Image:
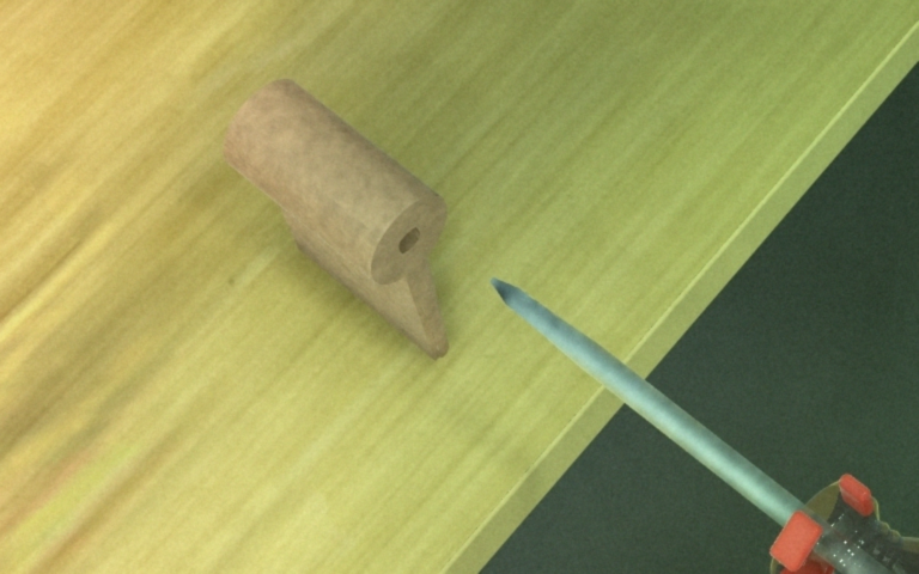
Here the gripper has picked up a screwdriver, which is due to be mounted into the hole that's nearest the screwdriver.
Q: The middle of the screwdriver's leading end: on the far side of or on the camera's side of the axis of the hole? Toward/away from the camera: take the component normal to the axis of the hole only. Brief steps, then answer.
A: Leading end at (492, 279), hole at (409, 240)
Gap along the axis ≈ 18.9 mm
Pushed straight in, it lands at (424, 226)
Its miss has a component of 2.8 px away from the camera
Scale that way ≈ 2.28 px/mm
Offset = 2.8 / 2.28 = 1.2 mm
=> Far side
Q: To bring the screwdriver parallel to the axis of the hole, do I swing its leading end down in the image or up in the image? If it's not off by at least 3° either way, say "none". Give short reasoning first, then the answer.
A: Leading end at (492, 279)
50 mm back along its center line: (683, 429)
If it were straight, that would be at (682, 430)
The difference has a component of 0.9 px up in the image
At about 5.34 px/mm, that's 0.9 / 5.34 = 0.2 mm
Its rear end leans asin(0.2 / 50) = 0° that way
=> none
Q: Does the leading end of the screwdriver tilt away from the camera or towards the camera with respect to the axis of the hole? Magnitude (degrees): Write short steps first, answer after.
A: Leading end at (492, 279)
50 mm back along its center line: (683, 429)
If it were straight, that would be at (682, 430)
The difference has a component of 0.7 px away from the camera
At about 1.88 px/mm, that's 0.7 / 1.88 = 0.4 mm
Its rear end leans asin(0.4 / 50) = 0° that way
=> 0°
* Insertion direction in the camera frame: [-0.71, -0.56, 0.43]
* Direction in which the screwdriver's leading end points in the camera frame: [-0.71, -0.56, 0.42]
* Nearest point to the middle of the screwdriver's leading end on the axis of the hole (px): (477, 294)
